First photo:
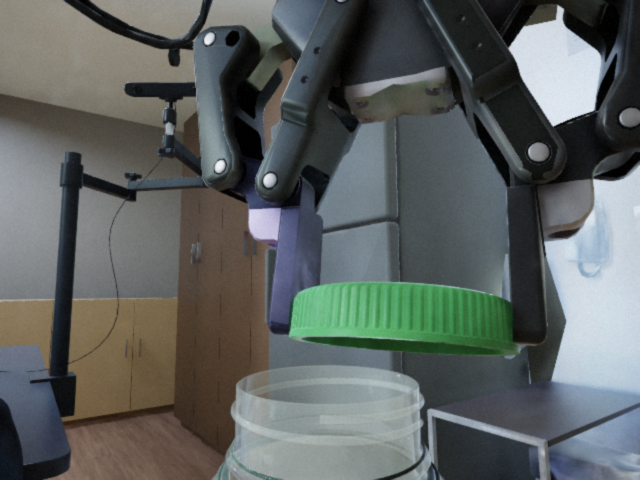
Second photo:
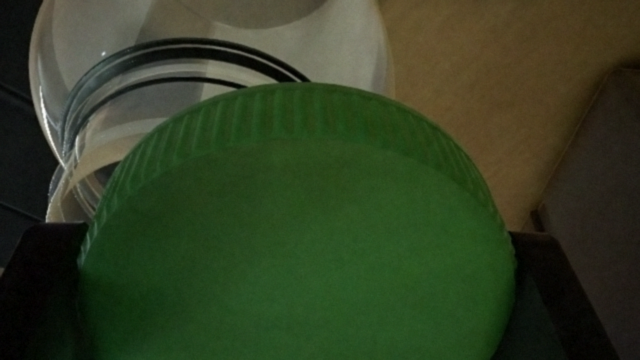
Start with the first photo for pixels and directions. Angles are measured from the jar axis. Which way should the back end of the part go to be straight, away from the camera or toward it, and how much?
Toward the camera, 10 degrees.
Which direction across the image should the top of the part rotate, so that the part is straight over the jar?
Left
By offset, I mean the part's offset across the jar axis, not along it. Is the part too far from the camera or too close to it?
Too far from the camera, by 3 mm.
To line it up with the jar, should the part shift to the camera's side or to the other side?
the camera's side
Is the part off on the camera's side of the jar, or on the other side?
the other side
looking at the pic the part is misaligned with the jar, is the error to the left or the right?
to the right
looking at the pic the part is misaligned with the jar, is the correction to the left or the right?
to the left
